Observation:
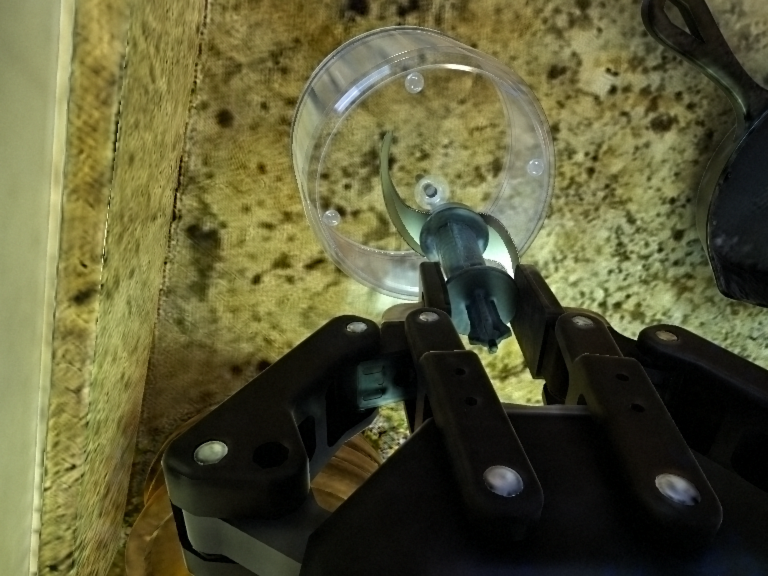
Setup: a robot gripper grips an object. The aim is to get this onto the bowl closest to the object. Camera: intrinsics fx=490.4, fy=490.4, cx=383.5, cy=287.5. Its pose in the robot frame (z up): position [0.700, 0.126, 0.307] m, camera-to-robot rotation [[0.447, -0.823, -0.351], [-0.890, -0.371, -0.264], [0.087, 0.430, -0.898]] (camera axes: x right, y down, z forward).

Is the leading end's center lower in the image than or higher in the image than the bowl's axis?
lower
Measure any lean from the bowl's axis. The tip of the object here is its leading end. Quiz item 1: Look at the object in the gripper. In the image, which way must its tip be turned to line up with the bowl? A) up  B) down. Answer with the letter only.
B
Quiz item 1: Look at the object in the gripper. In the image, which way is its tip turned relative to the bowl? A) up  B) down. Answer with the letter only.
A
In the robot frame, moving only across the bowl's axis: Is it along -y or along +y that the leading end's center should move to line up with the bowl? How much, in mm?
+y, 11.8 mm
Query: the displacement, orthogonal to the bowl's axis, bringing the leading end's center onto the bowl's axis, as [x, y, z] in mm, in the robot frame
[10.3, 11.8, 0.0]
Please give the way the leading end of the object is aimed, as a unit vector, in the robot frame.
[0.14, 0.01, -0.99]
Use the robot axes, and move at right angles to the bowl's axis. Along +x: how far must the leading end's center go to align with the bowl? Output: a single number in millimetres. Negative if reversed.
10.3
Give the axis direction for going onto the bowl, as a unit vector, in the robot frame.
[0.00, 0.00, -1.00]
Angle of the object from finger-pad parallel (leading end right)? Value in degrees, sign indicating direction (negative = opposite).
-3
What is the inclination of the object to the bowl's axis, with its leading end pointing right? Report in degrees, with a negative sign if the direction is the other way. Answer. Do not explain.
3
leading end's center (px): (450, 229)
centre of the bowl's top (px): (436, 192)
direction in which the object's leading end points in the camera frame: [-0.03, -0.54, 0.84]
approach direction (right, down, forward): [-0.09, -0.43, 0.90]
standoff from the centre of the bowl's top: 6.1 mm
